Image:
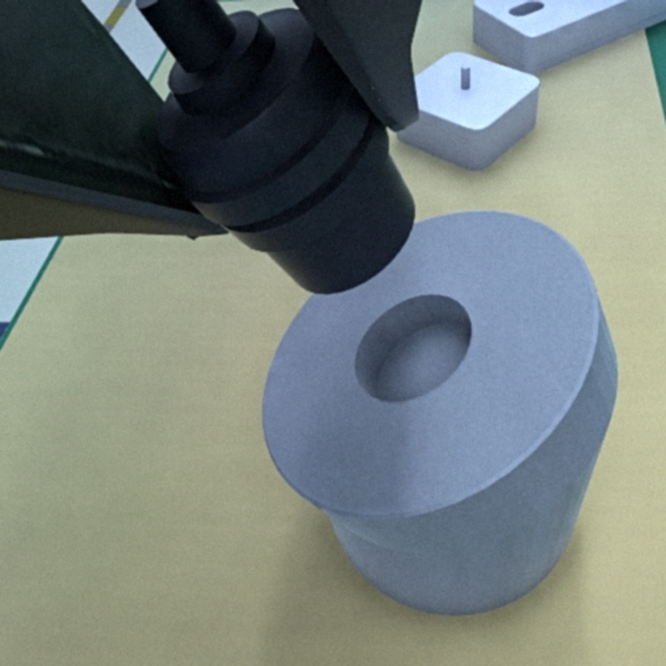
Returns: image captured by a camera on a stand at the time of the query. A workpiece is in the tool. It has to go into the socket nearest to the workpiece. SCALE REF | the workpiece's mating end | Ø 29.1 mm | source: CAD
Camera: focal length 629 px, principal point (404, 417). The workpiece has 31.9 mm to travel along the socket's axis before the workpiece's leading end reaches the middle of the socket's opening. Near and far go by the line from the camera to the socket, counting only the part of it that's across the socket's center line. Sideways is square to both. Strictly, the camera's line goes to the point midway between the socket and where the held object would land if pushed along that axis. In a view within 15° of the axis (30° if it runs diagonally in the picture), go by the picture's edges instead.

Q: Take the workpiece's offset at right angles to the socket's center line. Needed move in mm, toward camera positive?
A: 2.7 mm
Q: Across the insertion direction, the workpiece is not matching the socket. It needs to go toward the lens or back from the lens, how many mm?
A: Toward the lens, 2.7 mm.
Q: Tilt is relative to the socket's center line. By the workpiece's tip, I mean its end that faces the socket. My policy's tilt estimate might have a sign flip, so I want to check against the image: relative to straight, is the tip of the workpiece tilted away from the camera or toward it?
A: The tip is tilted away from the camera.
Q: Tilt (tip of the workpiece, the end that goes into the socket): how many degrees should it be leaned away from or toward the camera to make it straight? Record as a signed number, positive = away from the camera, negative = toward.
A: -3°
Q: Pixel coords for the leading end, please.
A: (350, 234)
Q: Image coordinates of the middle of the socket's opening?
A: (410, 346)
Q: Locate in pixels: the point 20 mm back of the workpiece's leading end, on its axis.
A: (291, 157)
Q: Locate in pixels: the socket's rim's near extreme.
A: (439, 385)
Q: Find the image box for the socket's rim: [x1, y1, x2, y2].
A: [355, 294, 471, 402]
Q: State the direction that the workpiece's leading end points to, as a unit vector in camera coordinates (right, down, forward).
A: [0.43, 0.43, 0.79]
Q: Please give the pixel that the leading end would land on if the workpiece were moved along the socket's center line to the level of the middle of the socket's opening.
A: (418, 330)
